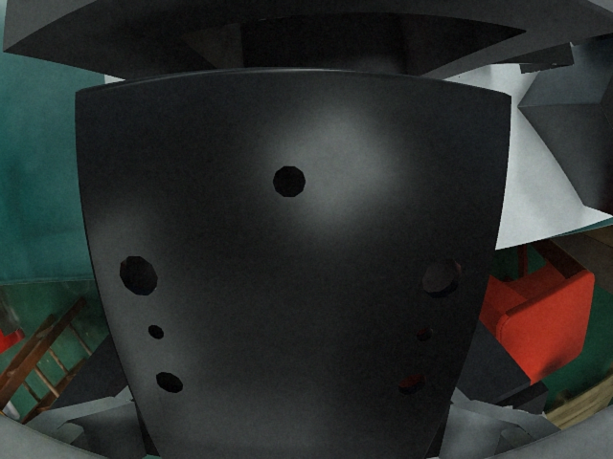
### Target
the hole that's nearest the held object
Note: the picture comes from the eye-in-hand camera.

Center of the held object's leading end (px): (293, 100)
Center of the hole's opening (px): (342, 62)
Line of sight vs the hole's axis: 77.1 deg
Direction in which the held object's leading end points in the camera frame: [0.02, -0.96, -0.28]
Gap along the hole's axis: 12 mm
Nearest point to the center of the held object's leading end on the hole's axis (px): (347, 102)
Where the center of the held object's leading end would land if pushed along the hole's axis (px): (288, 52)
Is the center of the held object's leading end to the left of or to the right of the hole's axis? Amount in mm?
13 mm left
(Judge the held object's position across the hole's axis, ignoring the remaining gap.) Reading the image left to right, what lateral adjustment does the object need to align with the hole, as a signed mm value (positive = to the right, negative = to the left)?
+13 mm
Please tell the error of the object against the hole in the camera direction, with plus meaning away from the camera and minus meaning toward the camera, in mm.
-16 mm
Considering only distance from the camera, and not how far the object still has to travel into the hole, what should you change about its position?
Move it farther from the camera
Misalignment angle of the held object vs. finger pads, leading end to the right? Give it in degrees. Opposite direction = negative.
-0.2
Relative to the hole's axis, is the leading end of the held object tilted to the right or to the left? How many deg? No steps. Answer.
6.8 deg right
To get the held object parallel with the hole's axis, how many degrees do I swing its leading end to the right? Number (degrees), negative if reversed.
-6.8
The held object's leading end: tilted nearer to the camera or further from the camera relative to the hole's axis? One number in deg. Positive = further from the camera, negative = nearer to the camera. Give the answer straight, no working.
0.8
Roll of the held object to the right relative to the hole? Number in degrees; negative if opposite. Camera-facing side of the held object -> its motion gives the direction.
0.2
